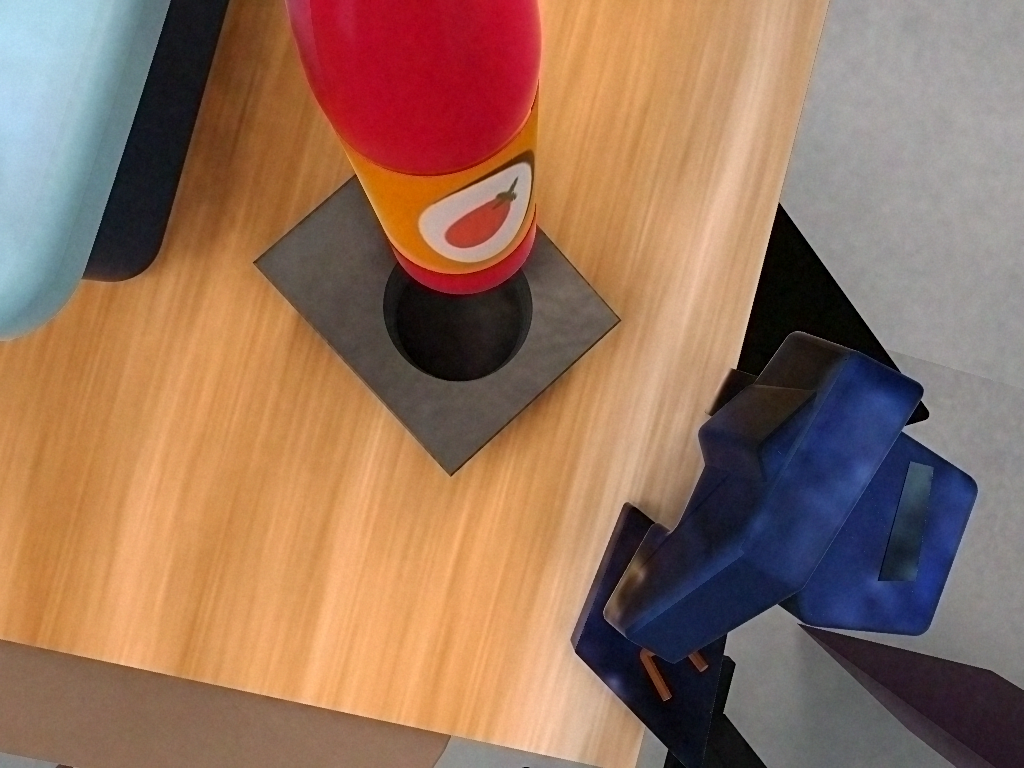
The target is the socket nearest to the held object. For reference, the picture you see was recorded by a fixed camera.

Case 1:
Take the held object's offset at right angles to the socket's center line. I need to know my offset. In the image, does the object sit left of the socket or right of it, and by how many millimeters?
Right of it, 1 mm
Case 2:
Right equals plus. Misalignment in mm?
1 mm
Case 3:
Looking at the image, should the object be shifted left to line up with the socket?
Yes
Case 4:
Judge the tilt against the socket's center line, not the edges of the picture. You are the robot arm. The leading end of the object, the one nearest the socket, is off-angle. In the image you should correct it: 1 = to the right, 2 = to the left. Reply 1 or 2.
2
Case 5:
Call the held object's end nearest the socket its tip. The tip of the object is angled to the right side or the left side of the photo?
It is angled to the right side.
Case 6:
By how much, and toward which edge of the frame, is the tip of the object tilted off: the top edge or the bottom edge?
13° toward the bottom edge
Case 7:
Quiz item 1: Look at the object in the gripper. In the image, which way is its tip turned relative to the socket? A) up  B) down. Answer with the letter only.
B
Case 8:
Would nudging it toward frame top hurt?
Yes
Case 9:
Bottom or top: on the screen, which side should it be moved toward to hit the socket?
bottom
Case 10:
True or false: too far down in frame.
False
